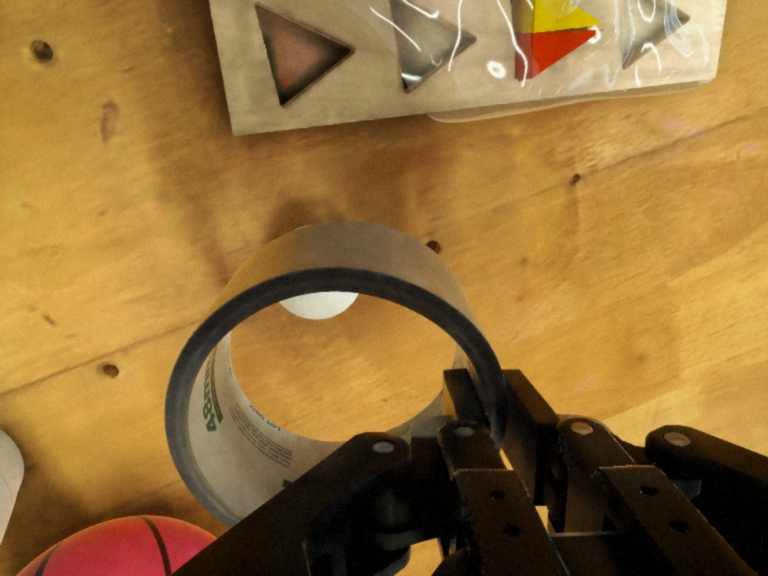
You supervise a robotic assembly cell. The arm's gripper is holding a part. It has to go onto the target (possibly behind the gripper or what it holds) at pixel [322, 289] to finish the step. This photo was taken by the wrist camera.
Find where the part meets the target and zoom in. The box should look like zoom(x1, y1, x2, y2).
zoom(140, 100, 550, 510)
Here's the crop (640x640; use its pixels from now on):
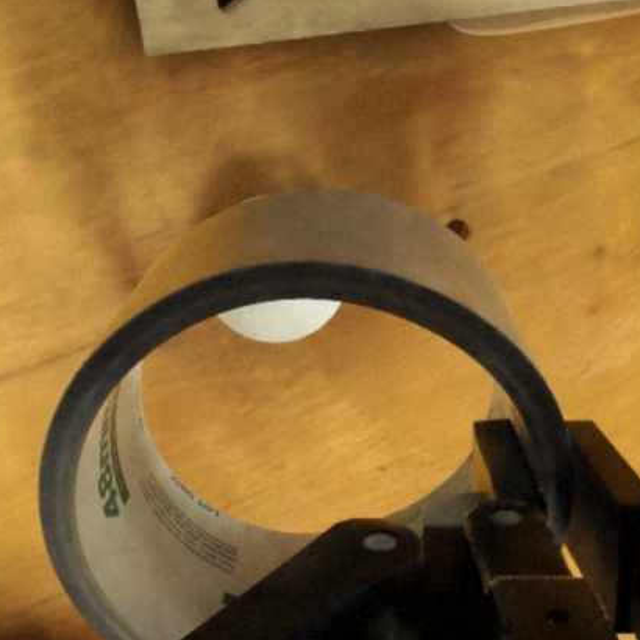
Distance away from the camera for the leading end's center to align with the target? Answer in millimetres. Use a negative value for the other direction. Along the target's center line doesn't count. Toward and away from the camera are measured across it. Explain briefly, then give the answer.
Leading end at (315,384), target at (285,295)
Gap along the axis ≈ 32.1 mm
Pushed straight on, it lands at (294,325)
Its miss has a component of 31.1 px farther from the camera
Scale that way ≈ 3.6 px/mm
Offset = 31.1 / 3.6 = 8.6 mm
Answer: -8.6
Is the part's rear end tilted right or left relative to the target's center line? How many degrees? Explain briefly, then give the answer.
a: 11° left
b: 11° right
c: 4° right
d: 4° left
Leading end at (315,384)
30 mm back along its center line: (307,453)
If it were straight, that would be at (340,456)
The difference has a component of 30.4 px left
At about 5.28 px/mm, that's 30.4 / 5.28 = 5.8 mm
Its rear end leans asin(5.8 / 30) = 11° that way, so its leading end points right
Answer: a
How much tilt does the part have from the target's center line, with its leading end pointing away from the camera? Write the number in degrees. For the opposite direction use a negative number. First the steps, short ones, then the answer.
Leading end at (315,384)
30 mm back along its center line: (307,453)
If it were straight, that would be at (340,456)
The difference has a component of 12.7 px closer to the camera
At about 4.4 px/mm, that's 12.7 / 4.4 = 2.9 mm
Its rear end leans asin(2.9 / 30) = 6° that way, so its leading end points farther from the camera
Answer: 6
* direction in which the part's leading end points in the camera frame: [-0.02, -0.34, 0.94]
